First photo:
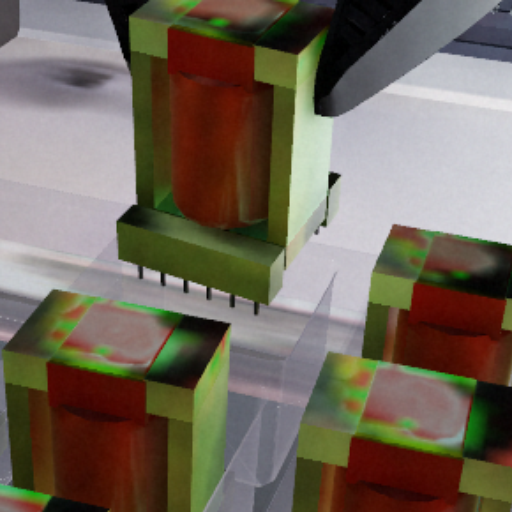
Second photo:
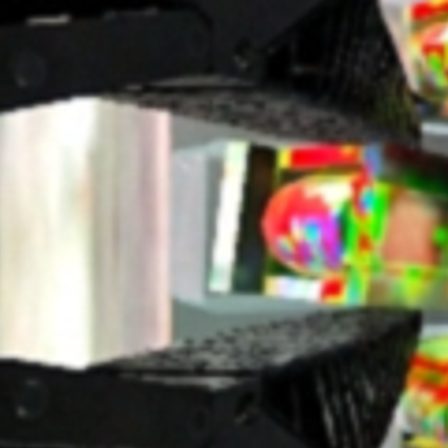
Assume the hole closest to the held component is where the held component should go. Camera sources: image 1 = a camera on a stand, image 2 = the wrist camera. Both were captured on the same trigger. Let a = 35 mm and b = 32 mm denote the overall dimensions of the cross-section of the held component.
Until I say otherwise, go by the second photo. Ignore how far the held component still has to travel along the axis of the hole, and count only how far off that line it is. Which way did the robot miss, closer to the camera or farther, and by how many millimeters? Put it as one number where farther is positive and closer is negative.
-4.5 mm

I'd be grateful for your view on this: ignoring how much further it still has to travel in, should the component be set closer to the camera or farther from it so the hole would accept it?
farther

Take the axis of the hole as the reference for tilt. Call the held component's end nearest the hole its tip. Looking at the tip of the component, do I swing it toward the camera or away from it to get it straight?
Away

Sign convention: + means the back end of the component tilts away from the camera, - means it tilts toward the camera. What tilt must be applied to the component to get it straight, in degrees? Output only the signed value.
-6

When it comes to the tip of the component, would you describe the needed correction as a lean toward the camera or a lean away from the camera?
Away

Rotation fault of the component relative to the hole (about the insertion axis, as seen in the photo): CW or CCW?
CW

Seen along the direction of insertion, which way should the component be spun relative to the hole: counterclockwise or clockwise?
It should be spun counterclockwise.

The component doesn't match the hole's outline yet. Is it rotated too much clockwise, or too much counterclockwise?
It's rotated too much clockwise.

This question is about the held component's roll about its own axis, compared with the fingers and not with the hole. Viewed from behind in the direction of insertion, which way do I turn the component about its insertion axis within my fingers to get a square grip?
Anticlockwise

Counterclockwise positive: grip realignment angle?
+7°

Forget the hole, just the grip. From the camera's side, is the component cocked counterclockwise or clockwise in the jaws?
clockwise
